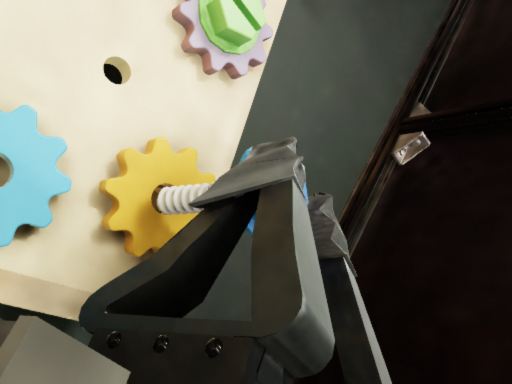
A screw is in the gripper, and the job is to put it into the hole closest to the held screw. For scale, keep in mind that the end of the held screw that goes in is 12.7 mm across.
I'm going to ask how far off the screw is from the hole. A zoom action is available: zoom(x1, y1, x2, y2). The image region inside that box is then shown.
zoom(110, 150, 210, 250)
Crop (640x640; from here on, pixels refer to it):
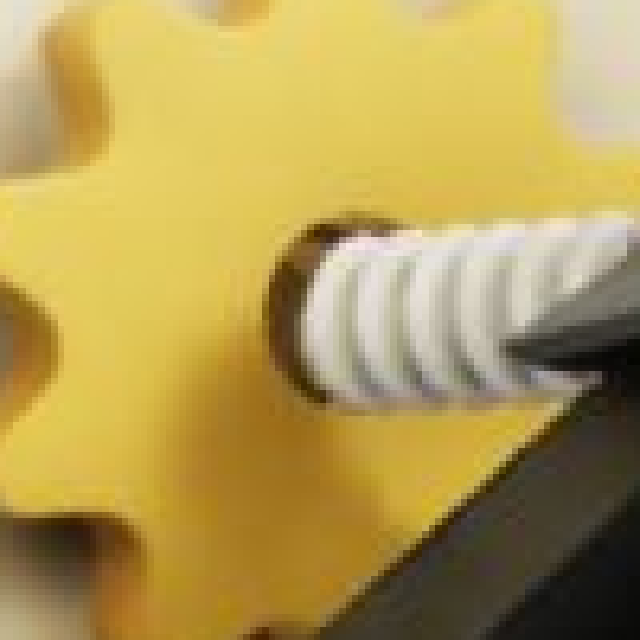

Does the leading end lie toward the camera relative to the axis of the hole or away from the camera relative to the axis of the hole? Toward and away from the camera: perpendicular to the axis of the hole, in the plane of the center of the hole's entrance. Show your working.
Leading end at (349, 318), hole at (359, 313)
Gap along the axis ≈ 7.1 mm
Pushed straight in, it lands at (304, 319)
Its miss has a component of 54.8 px toward the camera
Scale that way ≈ 13.82 px/mm
Offset = 54.8 / 13.82 = 4.0 mm
Answer: Toward

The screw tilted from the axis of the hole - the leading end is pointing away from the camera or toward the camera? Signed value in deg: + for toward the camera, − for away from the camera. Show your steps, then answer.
If it were straight, the screw would be seen about 24° from end-on
It's seen about 48° from end-on
Its rear end leans 48 - 24 = 24° away from the camera, so its leading end points toward the camera
Answer: 24

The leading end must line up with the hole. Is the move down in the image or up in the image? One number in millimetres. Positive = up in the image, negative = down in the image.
0.2
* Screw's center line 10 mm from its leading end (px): (468, 308)
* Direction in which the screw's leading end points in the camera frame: [-0.86, 0.07, 0.50]
